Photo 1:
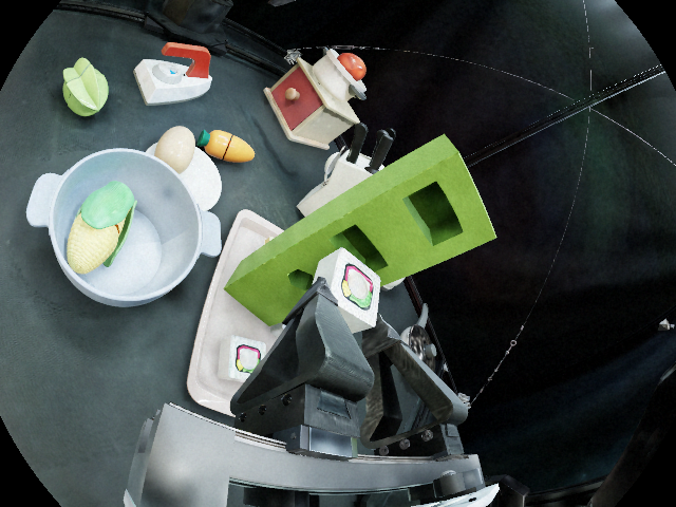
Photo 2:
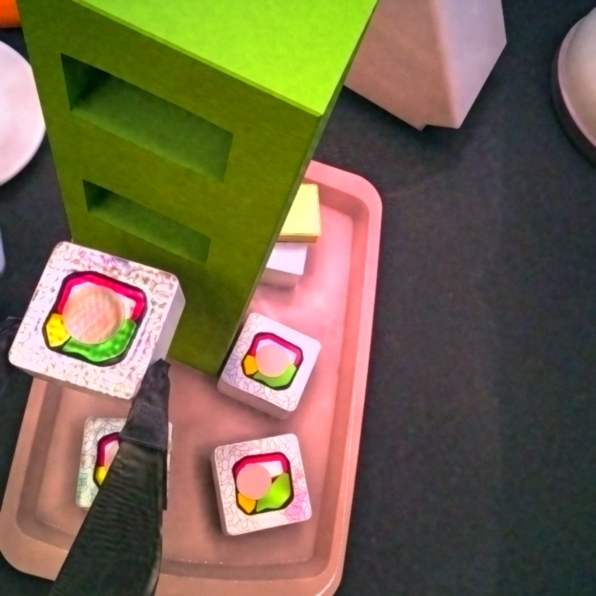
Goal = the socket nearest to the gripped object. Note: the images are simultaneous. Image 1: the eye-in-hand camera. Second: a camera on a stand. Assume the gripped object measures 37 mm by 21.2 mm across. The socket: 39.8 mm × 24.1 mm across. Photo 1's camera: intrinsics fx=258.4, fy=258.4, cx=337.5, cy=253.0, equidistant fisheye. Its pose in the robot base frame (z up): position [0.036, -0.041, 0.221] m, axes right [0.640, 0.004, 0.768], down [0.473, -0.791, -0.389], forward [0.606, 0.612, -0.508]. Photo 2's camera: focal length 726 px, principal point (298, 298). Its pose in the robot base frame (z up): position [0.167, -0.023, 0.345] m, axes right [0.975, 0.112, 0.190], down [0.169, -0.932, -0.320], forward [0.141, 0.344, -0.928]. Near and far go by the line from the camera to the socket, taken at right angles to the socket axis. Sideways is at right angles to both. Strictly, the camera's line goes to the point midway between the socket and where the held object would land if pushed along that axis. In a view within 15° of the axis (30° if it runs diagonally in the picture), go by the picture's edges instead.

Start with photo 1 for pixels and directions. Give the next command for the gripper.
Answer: Swing the gripped object's tail end 8° closer to the camera, pivoting on its leading end. Twist it 7° clockwise, as seen from its tail end. Shift the gripped object 3.4 mm right and 3.0 mm closer to the camera. Then slide it straight in.
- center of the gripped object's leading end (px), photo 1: (350, 268)
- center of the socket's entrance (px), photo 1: (359, 252)
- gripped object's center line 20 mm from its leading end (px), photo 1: (345, 293)
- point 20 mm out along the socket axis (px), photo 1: (355, 273)
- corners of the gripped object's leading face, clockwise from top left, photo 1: (320, 258), (341, 245), (380, 277), (358, 287)
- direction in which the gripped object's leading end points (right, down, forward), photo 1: [0.18, -0.73, 0.66]
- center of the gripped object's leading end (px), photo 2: (125, 268)
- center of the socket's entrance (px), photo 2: (147, 225)
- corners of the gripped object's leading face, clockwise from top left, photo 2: (59, 238), (179, 275), (186, 295), (76, 261)
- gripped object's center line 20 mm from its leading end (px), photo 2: (100, 330)
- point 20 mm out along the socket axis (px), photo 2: (115, 281)
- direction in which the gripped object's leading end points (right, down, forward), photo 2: [0.29, -0.91, 0.28]
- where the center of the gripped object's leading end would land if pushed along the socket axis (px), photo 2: (146, 230)
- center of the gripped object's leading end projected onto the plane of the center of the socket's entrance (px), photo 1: (353, 254)
